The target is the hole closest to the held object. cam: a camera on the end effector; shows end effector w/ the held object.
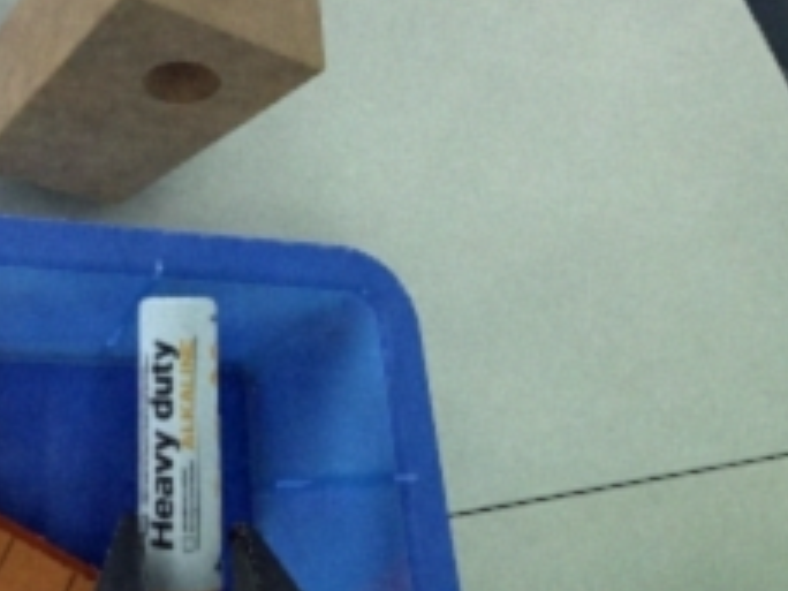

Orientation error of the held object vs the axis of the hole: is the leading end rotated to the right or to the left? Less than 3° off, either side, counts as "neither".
neither

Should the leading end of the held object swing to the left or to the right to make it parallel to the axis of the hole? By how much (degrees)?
1° right

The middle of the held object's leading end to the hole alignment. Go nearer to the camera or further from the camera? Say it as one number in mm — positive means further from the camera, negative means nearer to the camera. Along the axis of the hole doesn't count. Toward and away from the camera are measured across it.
2.1

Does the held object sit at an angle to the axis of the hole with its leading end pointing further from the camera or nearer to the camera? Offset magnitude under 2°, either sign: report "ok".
Nearer

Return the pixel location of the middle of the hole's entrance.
(181, 83)

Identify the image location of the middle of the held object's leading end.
(177, 299)

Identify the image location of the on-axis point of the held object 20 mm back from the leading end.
(178, 411)

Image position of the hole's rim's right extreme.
(220, 83)

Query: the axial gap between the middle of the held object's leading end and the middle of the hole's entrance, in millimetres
48.5

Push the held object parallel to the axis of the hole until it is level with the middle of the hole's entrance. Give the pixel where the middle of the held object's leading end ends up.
(180, 78)

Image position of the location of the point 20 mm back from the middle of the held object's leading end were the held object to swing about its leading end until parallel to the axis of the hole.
(176, 411)

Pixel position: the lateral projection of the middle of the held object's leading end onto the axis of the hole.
(178, 302)
